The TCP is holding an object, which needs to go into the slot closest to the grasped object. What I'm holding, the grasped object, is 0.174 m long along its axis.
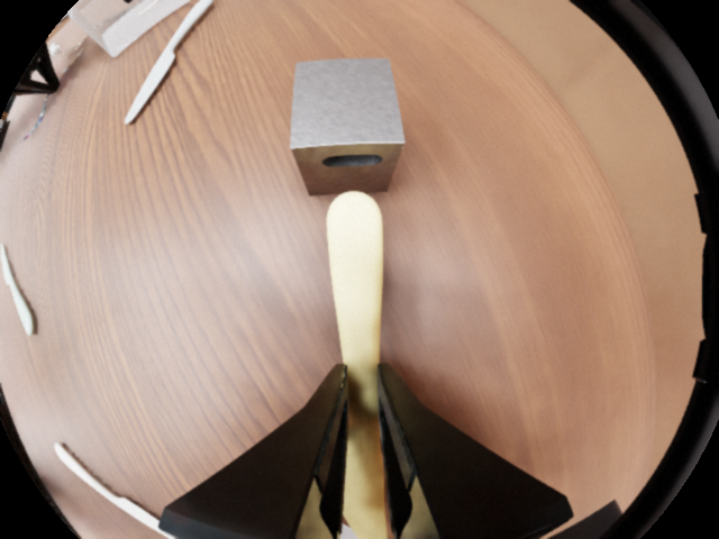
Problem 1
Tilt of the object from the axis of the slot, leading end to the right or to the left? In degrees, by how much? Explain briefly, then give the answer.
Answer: Leading end at (352, 192)
50 mm back along its center line: (359, 314)
If it were straight, that would be at (360, 313)
The difference has a component of 1.4 px to the left
At about 2.59 px/mm, that's 1.4 / 2.59 = 0.5 mm
Its back end leans asin(0.5 / 50) = 1° that way, so its leading end points to the right
Final answer: 1° right
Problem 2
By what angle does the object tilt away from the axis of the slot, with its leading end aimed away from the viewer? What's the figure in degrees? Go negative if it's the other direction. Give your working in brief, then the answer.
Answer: If it were straight, the object would be seen about 68° from end-on
It's seen about 64° from end-on
Its back end leans 68 - 64 = 4° toward the viewer, so its leading end points away from the viewer
Final answer: 4
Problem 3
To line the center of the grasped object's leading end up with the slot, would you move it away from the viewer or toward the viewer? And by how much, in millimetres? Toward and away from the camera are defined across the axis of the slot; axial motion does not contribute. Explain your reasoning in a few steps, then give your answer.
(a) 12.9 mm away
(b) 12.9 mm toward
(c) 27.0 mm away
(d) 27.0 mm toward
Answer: Leading end at (352, 192), slot at (352, 160)
Gap along the axis ≈ 8.2 mm
Pushed straight in, it lands at (351, 175)
Its miss has a component of 14.2 px away from the viewer
Scale that way ≈ 1.1 px/mm
Offset = 14.2 / 1.1 = 12.9 mm
Final answer: b
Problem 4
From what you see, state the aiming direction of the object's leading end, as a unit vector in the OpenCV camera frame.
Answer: [-0.06, -0.98, 0.16]
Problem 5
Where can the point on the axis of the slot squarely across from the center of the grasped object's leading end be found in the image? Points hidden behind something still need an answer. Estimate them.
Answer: (353, 179)
